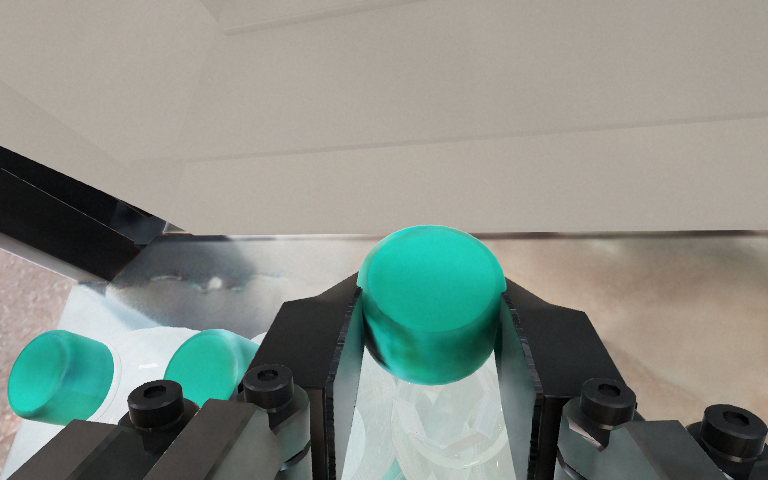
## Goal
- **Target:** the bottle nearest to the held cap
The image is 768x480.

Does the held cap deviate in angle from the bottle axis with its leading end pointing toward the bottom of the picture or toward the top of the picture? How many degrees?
14 degrees down

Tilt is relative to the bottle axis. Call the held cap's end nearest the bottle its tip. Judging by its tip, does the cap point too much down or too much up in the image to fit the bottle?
down

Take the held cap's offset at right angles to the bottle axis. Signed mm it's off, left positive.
-3.8 mm

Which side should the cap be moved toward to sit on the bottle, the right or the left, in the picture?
left

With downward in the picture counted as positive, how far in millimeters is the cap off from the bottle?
-12.0 mm

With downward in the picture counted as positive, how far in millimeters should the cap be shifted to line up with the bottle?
+12.0 mm

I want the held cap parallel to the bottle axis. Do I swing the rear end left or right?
left

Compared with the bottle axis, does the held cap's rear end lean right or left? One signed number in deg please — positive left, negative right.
-19

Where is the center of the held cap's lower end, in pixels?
(429, 322)

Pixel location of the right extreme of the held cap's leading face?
(498, 327)

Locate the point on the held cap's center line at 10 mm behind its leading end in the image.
(430, 298)

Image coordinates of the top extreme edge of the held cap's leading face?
(426, 268)

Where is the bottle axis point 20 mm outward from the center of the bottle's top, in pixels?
(414, 378)

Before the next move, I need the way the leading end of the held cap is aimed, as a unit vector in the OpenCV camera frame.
[0.03, 0.64, 0.77]

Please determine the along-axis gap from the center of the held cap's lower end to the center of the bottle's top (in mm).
20.1

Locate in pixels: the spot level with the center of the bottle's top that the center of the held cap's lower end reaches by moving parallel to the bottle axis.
(452, 345)

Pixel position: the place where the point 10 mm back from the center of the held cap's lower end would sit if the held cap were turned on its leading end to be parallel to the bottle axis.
(415, 309)
